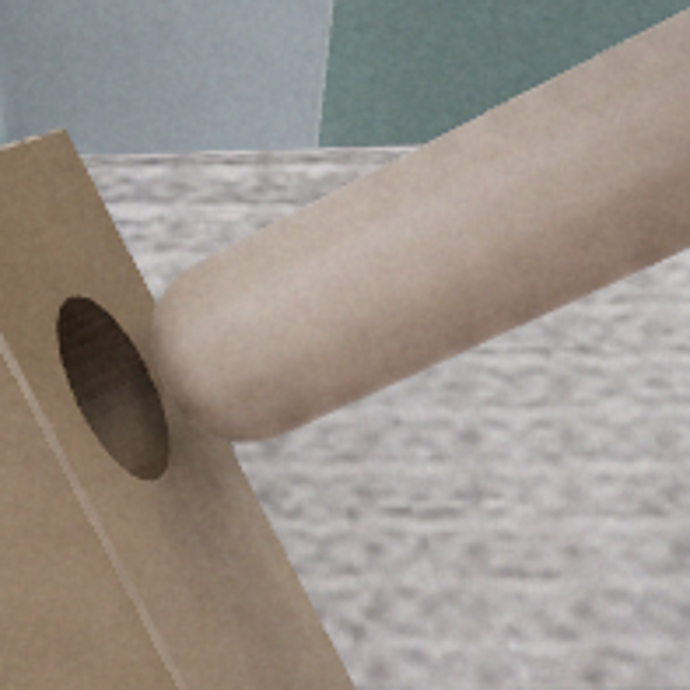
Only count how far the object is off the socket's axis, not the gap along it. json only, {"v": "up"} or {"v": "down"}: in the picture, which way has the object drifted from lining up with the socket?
{"v": "down"}
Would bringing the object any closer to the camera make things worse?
No
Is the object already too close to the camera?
No
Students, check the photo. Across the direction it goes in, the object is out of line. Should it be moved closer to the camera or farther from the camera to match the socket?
Closer
